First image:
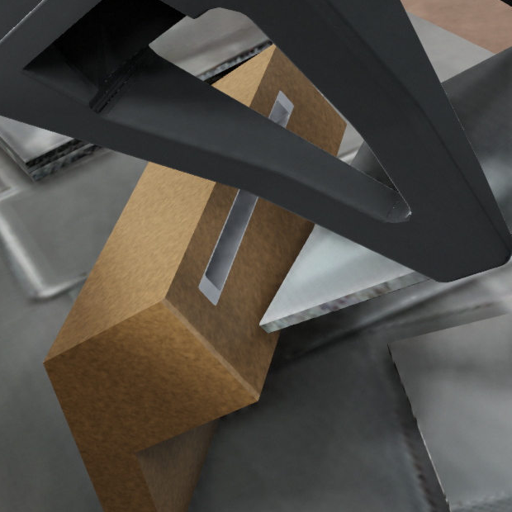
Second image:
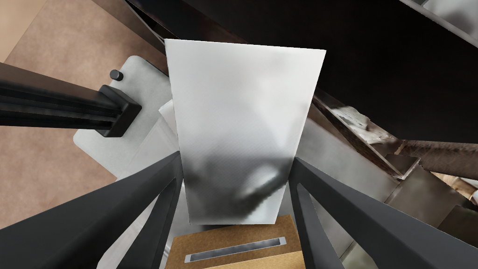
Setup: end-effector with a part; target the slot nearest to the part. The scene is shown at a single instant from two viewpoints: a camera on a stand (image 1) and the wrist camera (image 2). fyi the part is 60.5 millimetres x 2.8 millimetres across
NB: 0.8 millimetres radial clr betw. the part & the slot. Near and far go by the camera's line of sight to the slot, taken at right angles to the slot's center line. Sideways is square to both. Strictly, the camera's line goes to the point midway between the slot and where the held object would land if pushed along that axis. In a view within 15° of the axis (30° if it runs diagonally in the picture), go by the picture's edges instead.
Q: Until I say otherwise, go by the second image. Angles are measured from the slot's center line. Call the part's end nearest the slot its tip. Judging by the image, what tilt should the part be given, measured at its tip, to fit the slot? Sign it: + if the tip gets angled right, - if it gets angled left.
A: 14°
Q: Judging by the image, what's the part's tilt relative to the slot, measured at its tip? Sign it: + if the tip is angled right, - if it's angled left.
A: -14°
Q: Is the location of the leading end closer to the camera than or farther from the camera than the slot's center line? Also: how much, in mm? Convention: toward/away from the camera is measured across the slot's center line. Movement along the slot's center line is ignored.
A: farther, 12 mm
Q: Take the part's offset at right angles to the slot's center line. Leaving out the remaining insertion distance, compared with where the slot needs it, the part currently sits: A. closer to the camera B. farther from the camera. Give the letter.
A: B
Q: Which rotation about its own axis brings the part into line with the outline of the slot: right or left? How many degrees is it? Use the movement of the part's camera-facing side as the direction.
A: 0 degrees
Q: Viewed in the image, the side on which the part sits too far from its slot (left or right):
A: Right
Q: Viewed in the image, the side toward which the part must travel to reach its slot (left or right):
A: Left
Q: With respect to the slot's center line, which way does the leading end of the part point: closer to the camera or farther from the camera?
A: farther
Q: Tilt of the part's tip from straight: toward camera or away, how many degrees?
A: Away, 11°
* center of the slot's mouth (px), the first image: (251, 186)
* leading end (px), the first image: (327, 217)
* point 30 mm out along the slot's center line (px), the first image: (369, 119)
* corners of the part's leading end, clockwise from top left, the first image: (378, 115), (387, 124), (269, 333), (259, 323)
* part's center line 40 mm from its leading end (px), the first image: (475, 152)
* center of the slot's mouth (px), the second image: (234, 249)
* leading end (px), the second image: (233, 222)
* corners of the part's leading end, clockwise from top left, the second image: (191, 221), (273, 220), (274, 223), (190, 224)
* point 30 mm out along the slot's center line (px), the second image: (222, 221)
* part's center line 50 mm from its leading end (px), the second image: (237, 171)
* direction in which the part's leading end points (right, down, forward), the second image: [-0.07, 0.85, 0.52]
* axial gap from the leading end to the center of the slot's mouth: 10 mm
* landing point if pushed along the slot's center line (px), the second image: (236, 231)
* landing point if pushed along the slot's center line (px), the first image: (290, 236)
